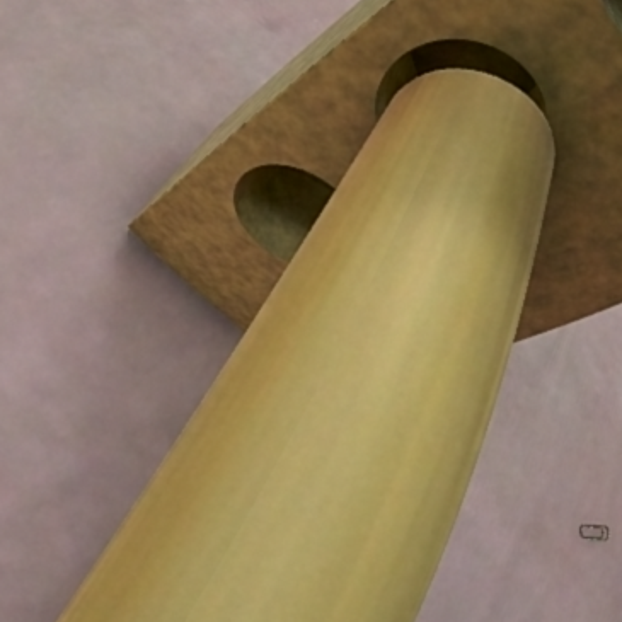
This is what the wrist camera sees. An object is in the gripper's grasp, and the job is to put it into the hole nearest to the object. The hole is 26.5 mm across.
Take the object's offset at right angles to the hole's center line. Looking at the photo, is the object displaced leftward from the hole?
No
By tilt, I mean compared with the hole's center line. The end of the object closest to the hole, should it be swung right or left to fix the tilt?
It should be swung left.
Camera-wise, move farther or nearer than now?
Nearer
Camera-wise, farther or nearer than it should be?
Farther
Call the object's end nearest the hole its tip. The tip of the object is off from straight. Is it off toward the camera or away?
toward
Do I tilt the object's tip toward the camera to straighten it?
No.
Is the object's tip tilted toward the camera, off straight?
Yes.
